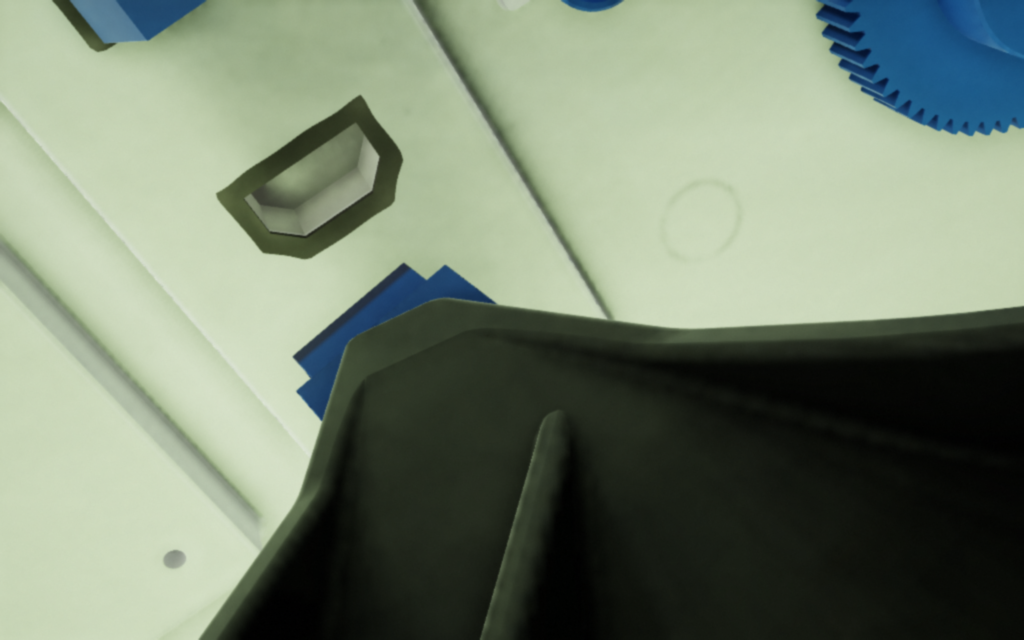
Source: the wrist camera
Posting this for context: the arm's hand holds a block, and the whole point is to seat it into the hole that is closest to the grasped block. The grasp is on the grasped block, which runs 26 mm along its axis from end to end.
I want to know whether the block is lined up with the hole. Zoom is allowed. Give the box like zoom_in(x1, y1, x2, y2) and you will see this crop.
zoom_in(160, 100, 540, 480)
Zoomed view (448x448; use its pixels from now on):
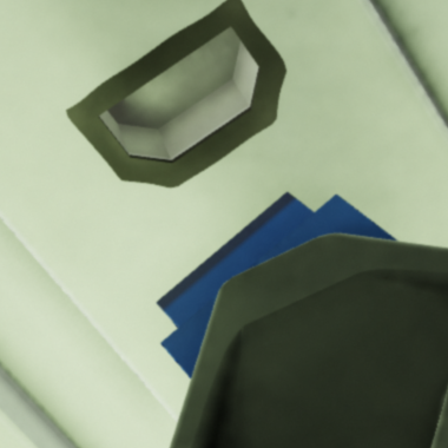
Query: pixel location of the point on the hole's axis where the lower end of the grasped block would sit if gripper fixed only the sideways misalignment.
(243, 212)
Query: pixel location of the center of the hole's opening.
(188, 104)
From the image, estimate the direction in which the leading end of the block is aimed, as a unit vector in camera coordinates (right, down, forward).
[-0.46, -0.34, 0.82]
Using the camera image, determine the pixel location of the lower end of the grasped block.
(244, 274)
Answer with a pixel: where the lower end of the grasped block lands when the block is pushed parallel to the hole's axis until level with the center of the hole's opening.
(190, 157)
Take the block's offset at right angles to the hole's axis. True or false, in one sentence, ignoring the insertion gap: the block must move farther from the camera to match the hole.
False, it must not move farther from the camera.
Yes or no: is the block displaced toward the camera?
No
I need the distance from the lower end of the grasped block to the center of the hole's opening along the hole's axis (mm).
32
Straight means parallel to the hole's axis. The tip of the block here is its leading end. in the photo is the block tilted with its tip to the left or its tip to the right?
left
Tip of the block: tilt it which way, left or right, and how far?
11° to the right
